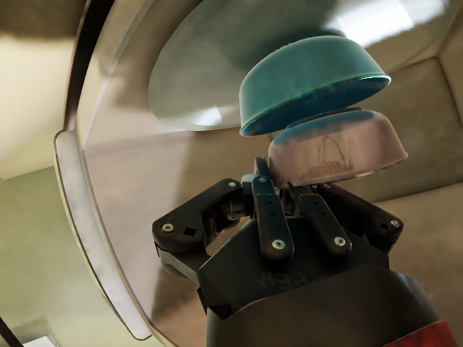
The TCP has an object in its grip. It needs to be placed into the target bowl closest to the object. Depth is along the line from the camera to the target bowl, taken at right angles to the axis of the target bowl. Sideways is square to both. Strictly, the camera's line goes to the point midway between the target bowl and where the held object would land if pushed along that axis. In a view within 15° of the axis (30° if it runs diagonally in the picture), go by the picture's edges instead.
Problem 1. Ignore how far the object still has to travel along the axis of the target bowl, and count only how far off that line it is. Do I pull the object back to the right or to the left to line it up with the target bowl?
left
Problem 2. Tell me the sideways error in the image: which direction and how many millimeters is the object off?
Right, 3 mm
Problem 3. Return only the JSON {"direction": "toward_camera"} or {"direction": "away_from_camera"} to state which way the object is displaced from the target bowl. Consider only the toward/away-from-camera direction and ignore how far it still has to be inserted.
{"direction": "away_from_camera"}
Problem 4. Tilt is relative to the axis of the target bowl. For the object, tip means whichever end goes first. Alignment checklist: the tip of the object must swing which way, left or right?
left
